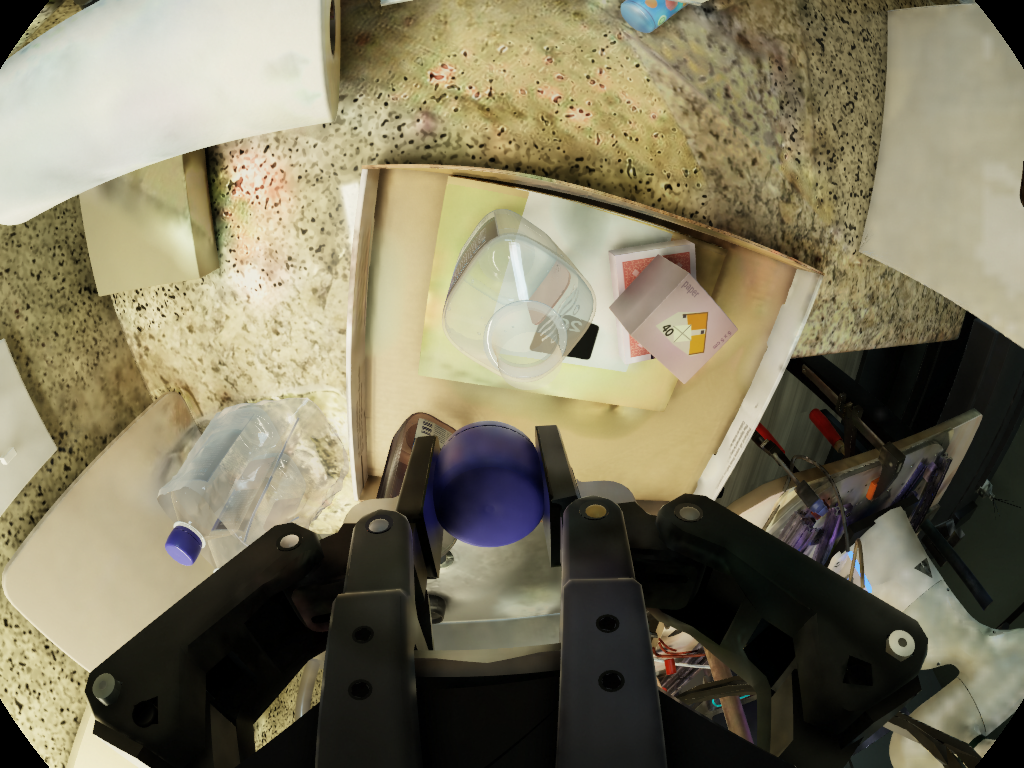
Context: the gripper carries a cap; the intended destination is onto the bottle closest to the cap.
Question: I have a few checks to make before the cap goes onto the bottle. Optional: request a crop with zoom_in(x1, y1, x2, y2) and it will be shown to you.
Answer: zoom_in(300, 210, 640, 550)
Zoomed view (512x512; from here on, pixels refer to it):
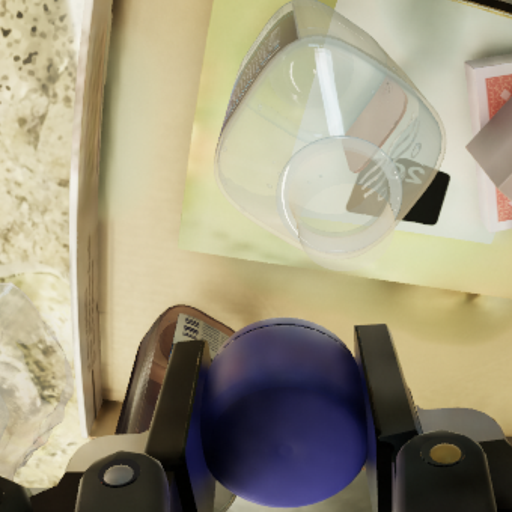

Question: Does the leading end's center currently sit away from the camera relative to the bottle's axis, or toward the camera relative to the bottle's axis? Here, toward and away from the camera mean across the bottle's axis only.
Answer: away

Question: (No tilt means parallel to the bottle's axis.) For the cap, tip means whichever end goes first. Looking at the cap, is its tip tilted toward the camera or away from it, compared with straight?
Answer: away

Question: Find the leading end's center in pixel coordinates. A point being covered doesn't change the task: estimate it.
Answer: (283,382)

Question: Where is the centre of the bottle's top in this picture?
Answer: (346,229)

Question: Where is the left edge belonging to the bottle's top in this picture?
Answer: (297,234)

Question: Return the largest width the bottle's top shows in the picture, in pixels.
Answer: 99 px

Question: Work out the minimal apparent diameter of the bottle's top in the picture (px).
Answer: 86 px

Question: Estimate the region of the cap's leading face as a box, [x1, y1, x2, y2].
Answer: [209, 314, 358, 442]

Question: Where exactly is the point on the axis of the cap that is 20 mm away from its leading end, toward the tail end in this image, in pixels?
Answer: (285,444)

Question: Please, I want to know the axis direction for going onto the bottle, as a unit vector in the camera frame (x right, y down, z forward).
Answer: [-0.06, -0.50, 0.86]

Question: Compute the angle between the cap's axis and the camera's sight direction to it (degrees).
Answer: 31°

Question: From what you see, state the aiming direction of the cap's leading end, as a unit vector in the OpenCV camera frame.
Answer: [-0.06, -0.35, 0.94]

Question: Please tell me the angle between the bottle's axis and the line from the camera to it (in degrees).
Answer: 28°

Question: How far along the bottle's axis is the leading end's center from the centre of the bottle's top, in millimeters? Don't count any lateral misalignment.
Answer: 37 mm

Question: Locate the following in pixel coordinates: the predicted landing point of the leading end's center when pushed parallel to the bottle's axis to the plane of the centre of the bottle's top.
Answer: (282,281)
